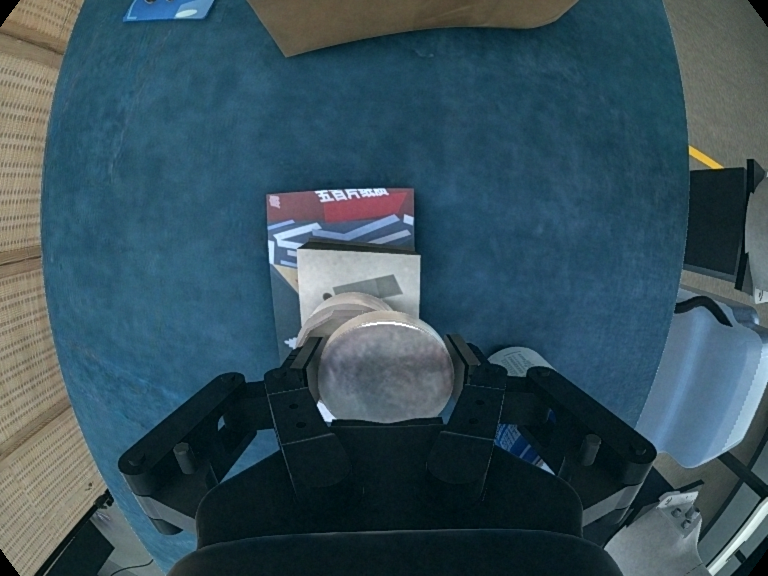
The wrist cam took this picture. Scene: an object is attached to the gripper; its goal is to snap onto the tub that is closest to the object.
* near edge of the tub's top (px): x=353, y=314
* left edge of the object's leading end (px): x=320, y=362
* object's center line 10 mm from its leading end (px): x=385, y=382
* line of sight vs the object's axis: 30°
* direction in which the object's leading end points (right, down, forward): [-0.01, -0.26, 0.97]
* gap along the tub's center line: 4.6 mm
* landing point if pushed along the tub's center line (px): x=385, y=366
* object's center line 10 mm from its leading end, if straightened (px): x=385, y=381

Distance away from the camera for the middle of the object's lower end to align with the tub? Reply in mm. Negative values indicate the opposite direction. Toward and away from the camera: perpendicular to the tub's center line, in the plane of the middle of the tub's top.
3.0

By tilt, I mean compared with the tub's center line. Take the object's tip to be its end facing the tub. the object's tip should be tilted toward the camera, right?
no

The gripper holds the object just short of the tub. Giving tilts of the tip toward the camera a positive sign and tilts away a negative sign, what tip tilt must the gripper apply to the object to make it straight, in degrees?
-3°

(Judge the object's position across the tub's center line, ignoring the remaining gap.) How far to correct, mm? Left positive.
17.2 mm

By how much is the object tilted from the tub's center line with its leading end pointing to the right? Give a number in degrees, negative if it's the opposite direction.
-1
